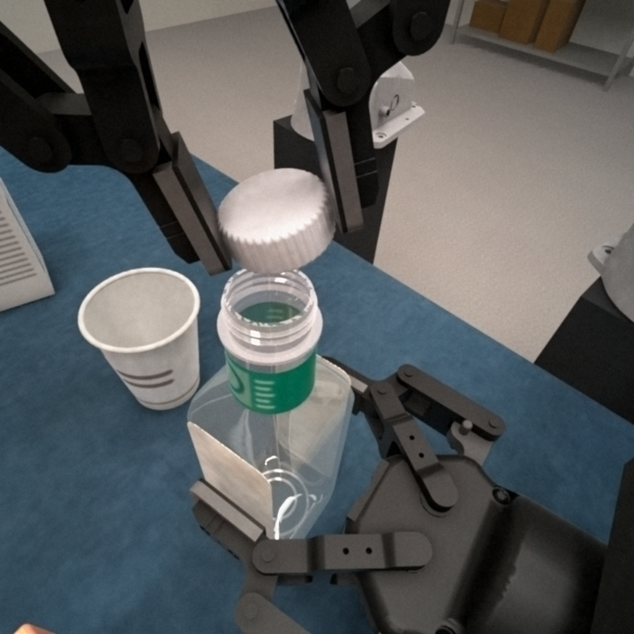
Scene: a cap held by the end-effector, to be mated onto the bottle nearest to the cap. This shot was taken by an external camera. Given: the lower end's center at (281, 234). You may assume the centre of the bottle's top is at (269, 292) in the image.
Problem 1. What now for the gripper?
Swing the cap's top 15° to the right and 4° further from the camera, pivoting on its lower end. Shift the cap 5 mm to the left and 14 mm nearer to the camera. Then push it straight on.
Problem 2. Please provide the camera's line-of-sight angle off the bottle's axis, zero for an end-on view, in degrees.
45
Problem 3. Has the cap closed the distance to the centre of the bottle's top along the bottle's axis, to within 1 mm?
No
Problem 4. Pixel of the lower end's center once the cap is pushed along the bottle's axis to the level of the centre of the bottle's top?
(282, 264)
